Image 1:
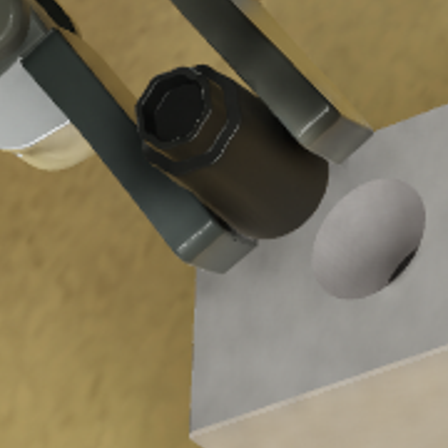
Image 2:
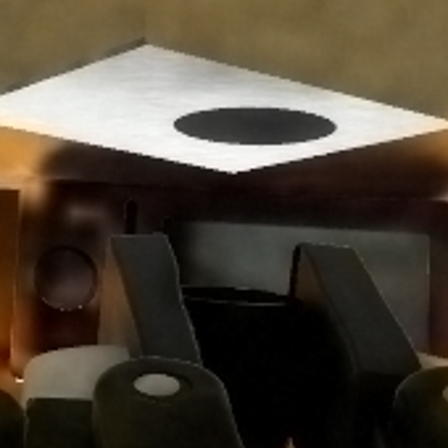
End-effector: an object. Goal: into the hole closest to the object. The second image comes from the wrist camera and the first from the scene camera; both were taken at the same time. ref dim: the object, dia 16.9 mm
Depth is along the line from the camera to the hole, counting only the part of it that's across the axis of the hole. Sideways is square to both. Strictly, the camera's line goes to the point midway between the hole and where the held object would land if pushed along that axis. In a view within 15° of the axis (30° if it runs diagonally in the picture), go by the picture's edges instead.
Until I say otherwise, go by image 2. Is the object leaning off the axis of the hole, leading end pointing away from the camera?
no
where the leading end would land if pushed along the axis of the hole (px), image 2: (235,126)
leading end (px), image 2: (230,294)

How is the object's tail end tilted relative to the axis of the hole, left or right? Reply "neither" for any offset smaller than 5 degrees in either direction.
neither

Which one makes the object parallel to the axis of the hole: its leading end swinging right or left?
left
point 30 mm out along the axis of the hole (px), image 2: (246,376)
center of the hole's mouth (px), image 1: (368,238)
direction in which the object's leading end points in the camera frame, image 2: [0.05, -1.00, -0.06]

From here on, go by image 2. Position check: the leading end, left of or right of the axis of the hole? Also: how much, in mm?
2.2 mm left
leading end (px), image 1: (274,182)
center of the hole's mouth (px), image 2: (254,127)
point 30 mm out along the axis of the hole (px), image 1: (244,136)
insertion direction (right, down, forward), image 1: [0.55, 0.46, 0.69]
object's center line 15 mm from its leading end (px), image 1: (223,144)
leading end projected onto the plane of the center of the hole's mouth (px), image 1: (358,250)
